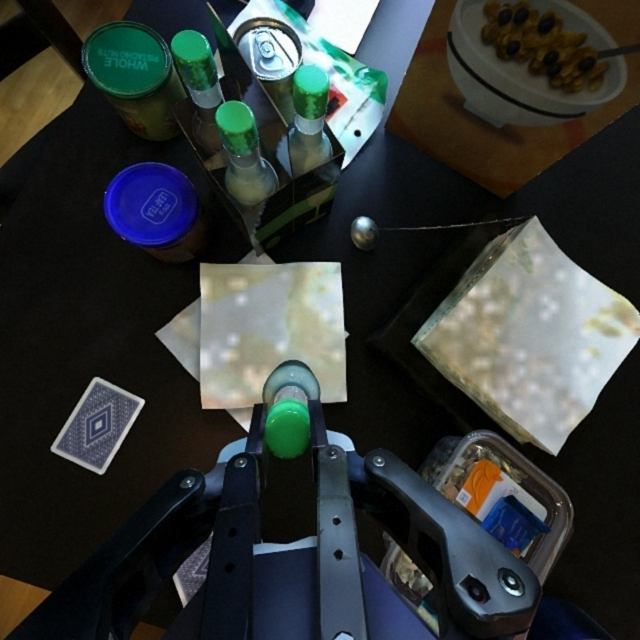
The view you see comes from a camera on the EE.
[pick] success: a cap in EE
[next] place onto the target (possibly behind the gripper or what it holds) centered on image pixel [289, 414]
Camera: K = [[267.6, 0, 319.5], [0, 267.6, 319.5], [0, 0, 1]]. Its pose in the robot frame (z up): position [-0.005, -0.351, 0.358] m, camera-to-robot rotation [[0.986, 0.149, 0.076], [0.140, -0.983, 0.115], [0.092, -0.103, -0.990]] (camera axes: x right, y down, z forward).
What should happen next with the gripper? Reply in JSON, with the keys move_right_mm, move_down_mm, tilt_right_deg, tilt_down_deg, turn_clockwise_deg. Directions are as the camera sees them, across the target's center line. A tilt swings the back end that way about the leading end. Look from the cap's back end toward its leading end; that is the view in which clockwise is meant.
{"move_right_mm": 0.0, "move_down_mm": -2.4, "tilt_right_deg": 1, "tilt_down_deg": -7, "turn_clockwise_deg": 0}

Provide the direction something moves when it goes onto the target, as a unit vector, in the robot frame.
[0.00, 0.00, -1.00]

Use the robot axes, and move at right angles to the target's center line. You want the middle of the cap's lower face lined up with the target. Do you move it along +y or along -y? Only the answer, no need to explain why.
+y

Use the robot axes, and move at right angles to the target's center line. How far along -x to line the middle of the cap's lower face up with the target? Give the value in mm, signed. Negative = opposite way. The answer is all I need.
0.4
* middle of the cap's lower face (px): (289, 419)
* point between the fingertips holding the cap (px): (288, 415)
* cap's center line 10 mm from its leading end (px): (288, 427)
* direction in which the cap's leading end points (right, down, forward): [-0.08, -0.03, 1.00]

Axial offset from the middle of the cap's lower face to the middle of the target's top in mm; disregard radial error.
Can't tell exactly from nearly end-on: probably 0 to 12 mm. A look from the side would settle it.
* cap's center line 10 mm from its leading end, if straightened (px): (289, 424)
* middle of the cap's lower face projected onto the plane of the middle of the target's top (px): (289, 418)
